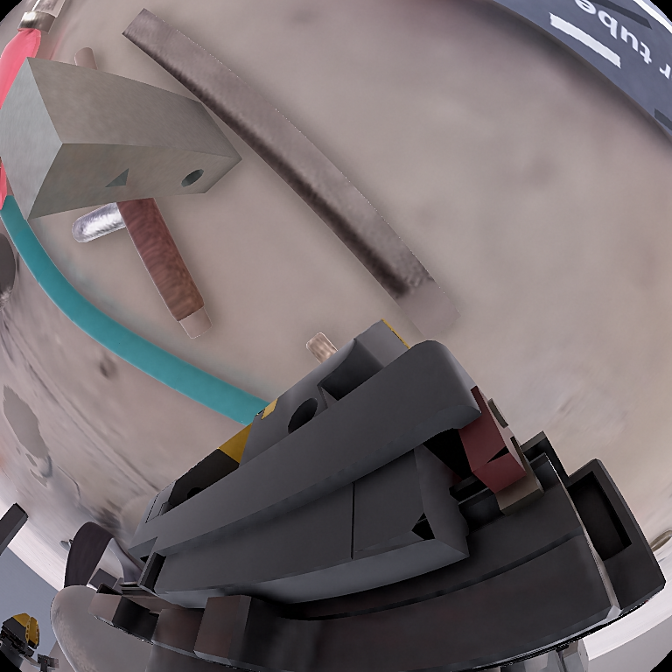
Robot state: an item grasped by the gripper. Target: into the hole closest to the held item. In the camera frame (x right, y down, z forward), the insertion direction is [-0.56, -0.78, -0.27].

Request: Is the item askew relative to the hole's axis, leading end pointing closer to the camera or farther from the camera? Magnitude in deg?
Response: farther, 14°

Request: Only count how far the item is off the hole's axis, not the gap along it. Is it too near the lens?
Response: No

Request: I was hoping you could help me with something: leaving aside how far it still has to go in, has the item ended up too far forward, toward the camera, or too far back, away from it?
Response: back

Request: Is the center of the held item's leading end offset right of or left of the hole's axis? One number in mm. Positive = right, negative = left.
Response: 1.7

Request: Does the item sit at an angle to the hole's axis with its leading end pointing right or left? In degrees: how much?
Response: left, 4°

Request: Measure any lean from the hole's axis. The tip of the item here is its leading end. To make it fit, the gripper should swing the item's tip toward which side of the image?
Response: Right
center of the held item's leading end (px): (312, 337)
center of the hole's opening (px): (192, 178)
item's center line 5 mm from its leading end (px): (321, 348)
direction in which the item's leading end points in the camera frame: [-0.65, -0.76, -0.04]
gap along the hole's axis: 73.0 mm
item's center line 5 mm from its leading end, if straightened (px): (320, 348)
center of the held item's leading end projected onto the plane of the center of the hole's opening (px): (197, 176)
